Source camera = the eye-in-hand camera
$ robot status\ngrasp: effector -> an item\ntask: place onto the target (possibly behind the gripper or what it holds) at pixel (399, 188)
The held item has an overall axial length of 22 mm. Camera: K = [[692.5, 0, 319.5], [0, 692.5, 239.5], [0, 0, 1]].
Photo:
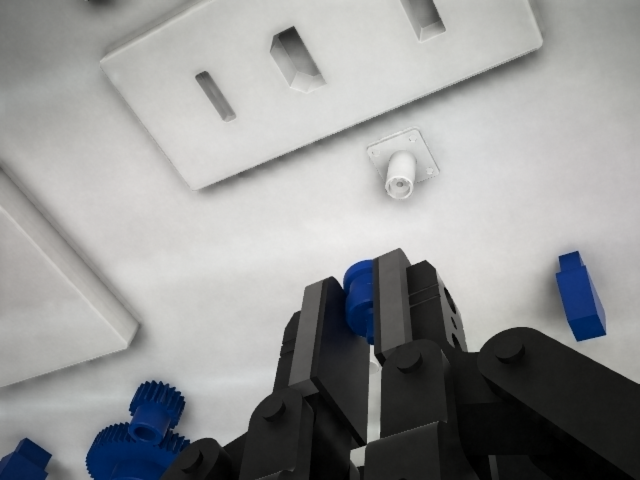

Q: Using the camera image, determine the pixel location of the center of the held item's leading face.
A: (370, 279)
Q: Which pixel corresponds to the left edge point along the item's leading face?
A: (343, 278)
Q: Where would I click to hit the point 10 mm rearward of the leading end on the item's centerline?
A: (372, 306)
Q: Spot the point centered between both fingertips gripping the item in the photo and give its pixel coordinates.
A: (371, 311)
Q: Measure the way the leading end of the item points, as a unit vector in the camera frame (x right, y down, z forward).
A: [0.02, -0.60, 0.80]
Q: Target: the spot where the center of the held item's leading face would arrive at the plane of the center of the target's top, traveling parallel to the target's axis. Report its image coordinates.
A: (384, 197)
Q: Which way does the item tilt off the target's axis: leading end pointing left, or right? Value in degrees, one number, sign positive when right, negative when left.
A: -8
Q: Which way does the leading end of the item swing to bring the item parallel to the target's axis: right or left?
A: right
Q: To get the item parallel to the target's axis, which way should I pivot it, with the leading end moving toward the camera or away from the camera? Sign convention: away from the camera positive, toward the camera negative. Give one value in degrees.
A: -1
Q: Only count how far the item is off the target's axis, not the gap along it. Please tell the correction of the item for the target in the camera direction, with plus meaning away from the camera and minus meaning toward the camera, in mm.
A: -3.9 mm
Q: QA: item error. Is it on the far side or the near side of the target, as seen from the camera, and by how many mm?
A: Far side, 3.9 mm
